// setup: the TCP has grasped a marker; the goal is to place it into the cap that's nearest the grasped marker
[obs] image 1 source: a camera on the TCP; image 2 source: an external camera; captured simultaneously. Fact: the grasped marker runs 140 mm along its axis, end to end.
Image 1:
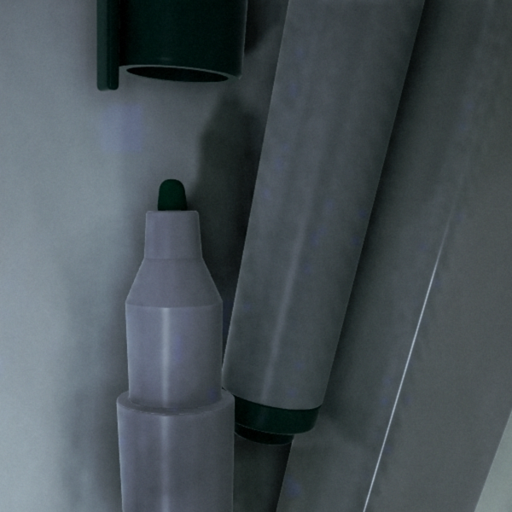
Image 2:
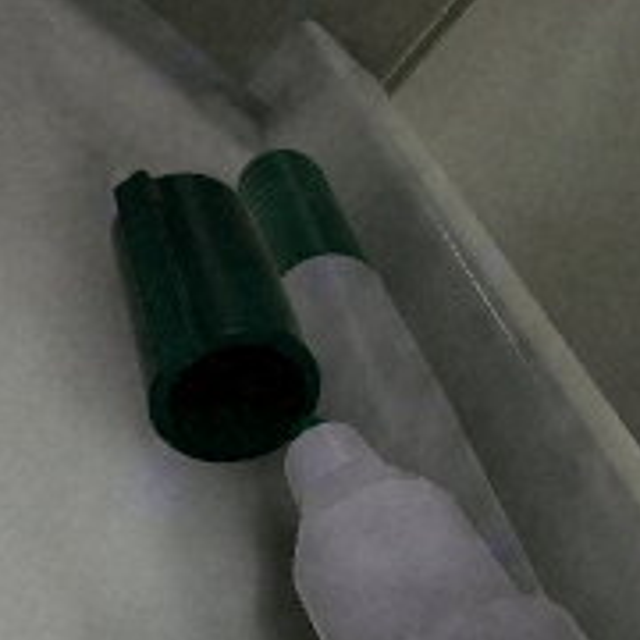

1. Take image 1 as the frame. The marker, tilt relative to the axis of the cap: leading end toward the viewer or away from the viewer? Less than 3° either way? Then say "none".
Away
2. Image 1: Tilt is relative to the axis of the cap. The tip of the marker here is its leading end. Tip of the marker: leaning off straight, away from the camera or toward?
Away
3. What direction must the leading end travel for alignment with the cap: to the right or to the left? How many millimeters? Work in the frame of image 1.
Right, 0.2 mm
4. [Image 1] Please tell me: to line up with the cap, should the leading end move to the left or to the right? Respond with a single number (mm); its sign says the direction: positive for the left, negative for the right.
-0.2
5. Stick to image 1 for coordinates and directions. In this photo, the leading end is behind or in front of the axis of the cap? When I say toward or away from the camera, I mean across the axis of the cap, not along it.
In front
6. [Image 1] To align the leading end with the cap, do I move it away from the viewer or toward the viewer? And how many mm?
Away, 7.7 mm
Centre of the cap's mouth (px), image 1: [177, 74]
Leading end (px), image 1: [171, 179]
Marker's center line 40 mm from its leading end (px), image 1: [176, 459]
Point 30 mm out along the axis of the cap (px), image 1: [168, 296]
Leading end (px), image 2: [306, 426]
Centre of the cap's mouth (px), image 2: [238, 400]
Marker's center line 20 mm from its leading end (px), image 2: [399, 584]
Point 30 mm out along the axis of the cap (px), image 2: [317, 636]
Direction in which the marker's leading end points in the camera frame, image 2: [-0.45, -0.56, 0.70]
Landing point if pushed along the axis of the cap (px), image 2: [272, 340]
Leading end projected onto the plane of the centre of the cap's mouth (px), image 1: [176, 66]
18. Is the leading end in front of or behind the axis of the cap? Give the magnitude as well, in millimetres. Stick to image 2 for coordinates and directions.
In front, 5.9 mm
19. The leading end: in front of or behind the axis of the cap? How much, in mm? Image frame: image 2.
In front, 5.9 mm
